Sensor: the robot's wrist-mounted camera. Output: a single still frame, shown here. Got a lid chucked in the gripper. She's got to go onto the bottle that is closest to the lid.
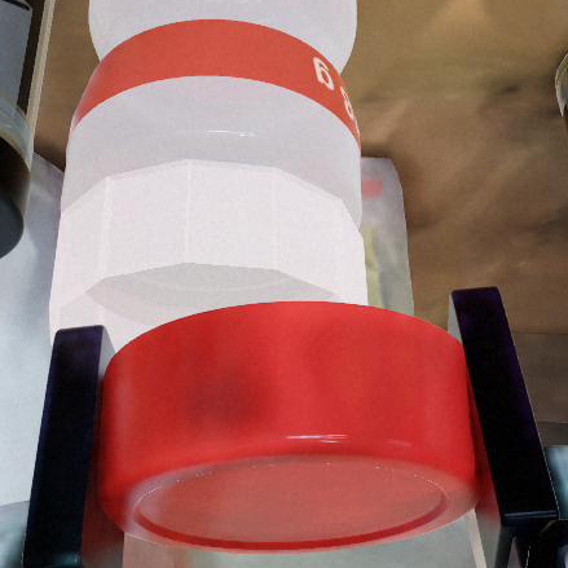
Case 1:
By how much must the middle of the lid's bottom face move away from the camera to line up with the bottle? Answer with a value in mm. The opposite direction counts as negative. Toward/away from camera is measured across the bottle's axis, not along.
-1.6

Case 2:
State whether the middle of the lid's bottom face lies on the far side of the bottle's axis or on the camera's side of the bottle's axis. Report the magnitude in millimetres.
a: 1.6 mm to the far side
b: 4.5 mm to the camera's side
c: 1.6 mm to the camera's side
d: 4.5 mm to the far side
a

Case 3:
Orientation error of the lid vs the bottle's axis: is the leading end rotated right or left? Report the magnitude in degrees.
0°

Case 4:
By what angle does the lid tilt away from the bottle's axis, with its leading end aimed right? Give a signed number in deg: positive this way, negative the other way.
0
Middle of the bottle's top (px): [209, 336]
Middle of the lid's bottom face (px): [289, 382]
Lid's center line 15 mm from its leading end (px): [292, 481]
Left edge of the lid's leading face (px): [105, 384]
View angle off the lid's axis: 68°

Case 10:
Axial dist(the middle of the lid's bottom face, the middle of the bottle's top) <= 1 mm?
No
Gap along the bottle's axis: 6.9 mm
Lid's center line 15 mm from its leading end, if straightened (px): [292, 481]
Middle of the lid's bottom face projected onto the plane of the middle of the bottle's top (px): [288, 339]
